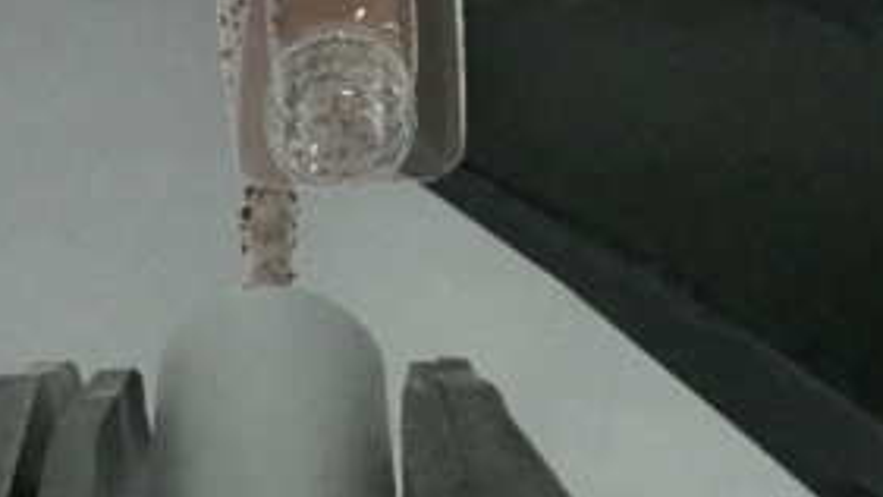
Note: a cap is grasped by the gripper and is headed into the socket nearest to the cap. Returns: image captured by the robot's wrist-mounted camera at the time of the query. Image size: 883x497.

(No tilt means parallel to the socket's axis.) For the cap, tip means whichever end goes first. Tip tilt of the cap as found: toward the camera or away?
As found, the tip is tilted 8° away from the camera.
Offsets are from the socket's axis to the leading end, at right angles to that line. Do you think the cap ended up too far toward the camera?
Yes
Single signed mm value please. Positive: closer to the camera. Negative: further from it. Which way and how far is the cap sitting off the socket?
2.3
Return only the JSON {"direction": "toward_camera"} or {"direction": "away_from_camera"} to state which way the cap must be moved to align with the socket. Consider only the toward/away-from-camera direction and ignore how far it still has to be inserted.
{"direction": "away_from_camera"}
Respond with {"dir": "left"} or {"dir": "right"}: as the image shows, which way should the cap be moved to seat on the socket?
{"dir": "right"}
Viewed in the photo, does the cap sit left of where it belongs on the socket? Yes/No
Yes
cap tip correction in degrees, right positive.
3
